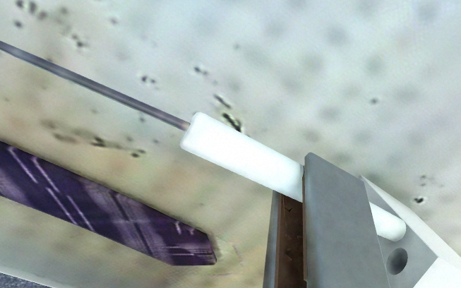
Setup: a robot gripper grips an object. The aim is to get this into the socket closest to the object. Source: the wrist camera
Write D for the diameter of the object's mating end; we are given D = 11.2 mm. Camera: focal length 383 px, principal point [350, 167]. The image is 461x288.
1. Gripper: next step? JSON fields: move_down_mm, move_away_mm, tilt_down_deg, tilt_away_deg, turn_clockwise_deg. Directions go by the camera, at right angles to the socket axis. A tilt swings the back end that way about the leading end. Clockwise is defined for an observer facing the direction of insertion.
{"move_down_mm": 11.5, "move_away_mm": -7.6, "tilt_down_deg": -5, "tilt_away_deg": 0, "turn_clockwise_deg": 0}

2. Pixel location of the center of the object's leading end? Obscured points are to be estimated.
[399, 231]

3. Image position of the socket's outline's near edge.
[405, 266]

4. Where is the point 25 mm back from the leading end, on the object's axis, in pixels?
[356, 210]

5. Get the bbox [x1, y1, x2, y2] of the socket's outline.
[386, 247, 407, 275]

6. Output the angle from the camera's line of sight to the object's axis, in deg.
49

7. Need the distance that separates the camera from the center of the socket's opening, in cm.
16.6 cm

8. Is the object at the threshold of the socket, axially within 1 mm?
Yes

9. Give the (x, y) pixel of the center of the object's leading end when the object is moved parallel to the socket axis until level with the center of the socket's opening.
[399, 231]

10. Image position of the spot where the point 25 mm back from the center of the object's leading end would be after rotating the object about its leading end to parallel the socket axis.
[359, 205]
